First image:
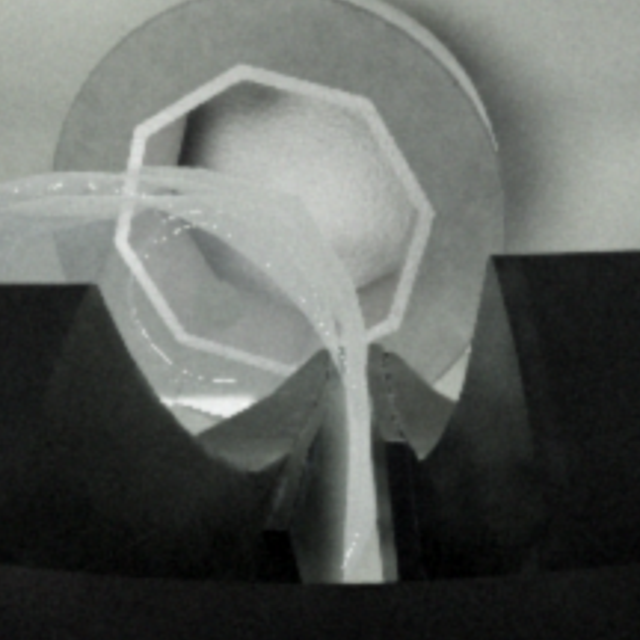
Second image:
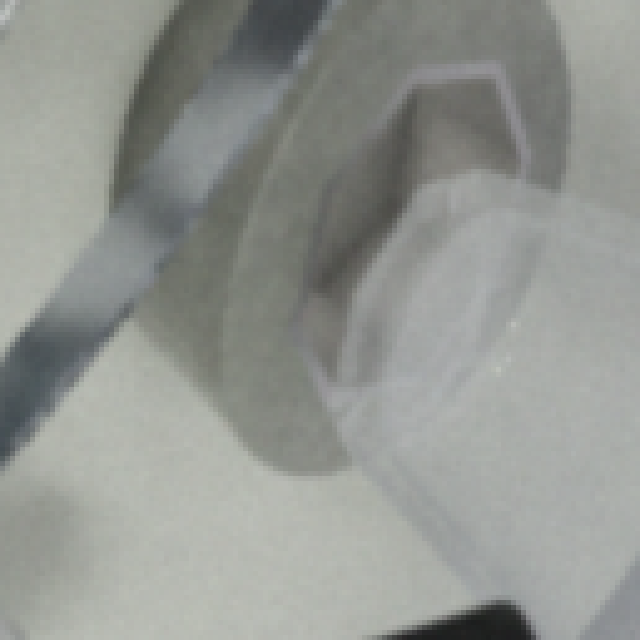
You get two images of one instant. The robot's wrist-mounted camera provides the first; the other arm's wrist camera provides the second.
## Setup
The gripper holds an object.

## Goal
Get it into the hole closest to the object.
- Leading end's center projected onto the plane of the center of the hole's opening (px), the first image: [236, 276]
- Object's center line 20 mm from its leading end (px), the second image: [489, 363]
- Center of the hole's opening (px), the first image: [267, 229]
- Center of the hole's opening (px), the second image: [419, 240]
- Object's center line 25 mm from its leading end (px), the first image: [196, 331]
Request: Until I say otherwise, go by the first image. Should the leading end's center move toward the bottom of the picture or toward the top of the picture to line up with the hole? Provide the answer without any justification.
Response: Up
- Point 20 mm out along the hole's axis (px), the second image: [478, 287]
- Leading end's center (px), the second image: [422, 320]
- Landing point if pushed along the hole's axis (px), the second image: [373, 278]
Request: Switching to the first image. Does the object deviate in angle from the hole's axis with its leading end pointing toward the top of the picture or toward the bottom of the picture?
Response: Down
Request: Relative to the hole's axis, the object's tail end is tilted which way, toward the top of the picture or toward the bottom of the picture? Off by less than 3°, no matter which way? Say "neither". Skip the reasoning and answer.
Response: Up
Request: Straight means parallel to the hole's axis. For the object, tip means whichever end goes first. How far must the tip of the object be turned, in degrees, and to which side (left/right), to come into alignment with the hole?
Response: 2.2 degrees, right
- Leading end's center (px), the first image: [220, 301]
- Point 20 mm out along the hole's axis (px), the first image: [250, 255]
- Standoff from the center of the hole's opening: 16.9 mm
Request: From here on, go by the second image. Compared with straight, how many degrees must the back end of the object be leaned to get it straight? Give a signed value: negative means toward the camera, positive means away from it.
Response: -2.6°
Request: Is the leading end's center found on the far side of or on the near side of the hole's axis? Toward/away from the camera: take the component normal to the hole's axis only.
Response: Near side
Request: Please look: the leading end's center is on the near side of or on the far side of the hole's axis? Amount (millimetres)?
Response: 9.2 mm to the near side
